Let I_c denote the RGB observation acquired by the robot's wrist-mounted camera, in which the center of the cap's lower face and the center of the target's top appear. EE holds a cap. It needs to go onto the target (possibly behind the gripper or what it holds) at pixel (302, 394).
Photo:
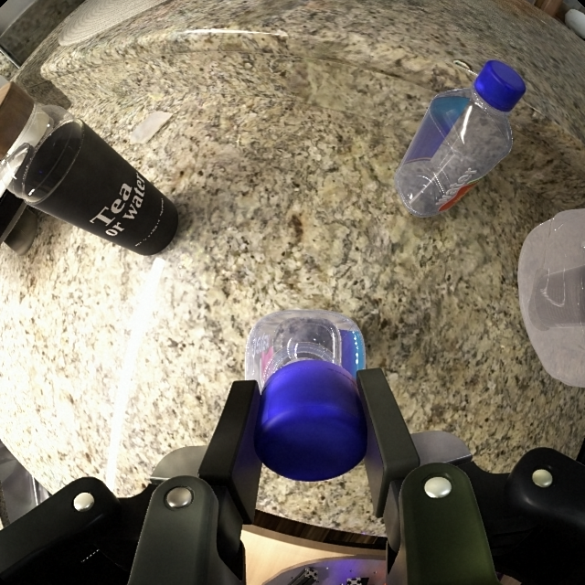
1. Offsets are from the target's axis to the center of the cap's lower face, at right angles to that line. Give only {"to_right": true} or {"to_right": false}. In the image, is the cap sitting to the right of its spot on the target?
{"to_right": true}

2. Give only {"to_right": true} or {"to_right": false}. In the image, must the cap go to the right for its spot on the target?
{"to_right": false}

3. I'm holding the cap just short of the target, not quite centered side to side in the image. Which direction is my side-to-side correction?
Leftward.

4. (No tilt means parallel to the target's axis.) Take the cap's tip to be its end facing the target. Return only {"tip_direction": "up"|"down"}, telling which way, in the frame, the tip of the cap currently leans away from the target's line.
{"tip_direction": "up"}

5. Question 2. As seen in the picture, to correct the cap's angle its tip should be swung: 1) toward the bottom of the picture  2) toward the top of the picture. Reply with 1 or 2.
1

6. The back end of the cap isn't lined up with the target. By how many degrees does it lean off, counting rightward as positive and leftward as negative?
+2°

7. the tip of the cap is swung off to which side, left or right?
left

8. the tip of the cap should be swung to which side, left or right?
right
